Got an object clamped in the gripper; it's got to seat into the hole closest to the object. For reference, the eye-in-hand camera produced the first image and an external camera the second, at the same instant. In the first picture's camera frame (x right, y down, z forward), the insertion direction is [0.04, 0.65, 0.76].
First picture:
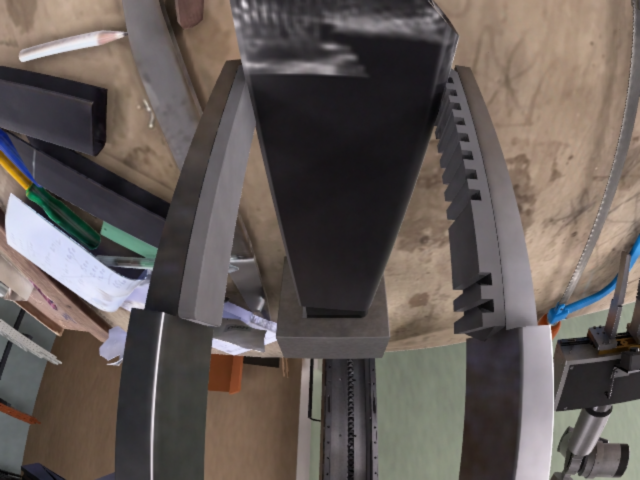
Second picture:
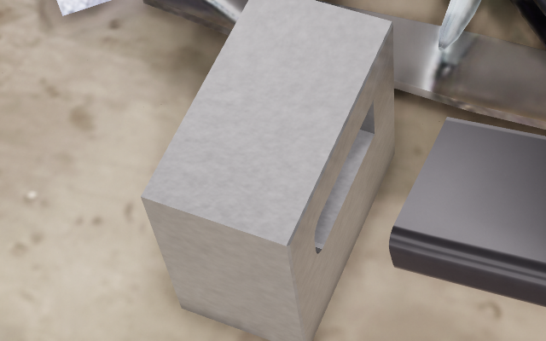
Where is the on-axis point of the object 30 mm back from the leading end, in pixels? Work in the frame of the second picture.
(532, 220)
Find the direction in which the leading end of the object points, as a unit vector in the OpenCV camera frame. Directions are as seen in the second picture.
[-0.87, -0.20, 0.44]
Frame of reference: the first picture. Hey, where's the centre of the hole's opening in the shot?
(335, 306)
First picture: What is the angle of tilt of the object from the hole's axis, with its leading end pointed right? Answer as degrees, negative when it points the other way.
-1
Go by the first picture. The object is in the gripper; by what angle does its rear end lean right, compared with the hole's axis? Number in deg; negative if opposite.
1
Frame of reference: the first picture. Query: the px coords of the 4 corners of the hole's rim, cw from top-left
(303, 295), (367, 295), (368, 317), (302, 317)
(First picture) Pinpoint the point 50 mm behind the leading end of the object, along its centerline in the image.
(338, 260)
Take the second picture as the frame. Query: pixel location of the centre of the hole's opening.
(345, 179)
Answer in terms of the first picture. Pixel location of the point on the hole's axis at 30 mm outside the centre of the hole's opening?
(335, 282)
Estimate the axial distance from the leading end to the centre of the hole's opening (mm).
21.9 mm
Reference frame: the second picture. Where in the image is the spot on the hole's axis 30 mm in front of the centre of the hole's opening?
(451, 213)
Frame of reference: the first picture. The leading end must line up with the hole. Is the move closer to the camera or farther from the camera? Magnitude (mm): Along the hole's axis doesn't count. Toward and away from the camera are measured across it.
Farther, 5.0 mm
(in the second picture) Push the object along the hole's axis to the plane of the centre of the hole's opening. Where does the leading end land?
(344, 170)
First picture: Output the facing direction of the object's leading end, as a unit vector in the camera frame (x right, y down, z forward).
[0.02, 0.49, 0.87]
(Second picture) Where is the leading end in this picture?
(422, 195)
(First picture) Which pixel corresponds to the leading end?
(336, 296)
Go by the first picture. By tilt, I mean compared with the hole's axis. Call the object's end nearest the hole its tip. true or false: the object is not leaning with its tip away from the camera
false
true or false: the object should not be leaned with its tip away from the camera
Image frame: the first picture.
true
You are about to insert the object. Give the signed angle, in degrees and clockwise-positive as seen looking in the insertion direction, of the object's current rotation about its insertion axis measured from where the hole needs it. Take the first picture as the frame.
+4°
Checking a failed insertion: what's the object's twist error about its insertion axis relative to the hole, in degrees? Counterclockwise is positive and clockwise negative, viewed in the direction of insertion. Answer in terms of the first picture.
-4°
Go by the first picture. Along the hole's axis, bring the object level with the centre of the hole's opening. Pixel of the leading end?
(336, 313)
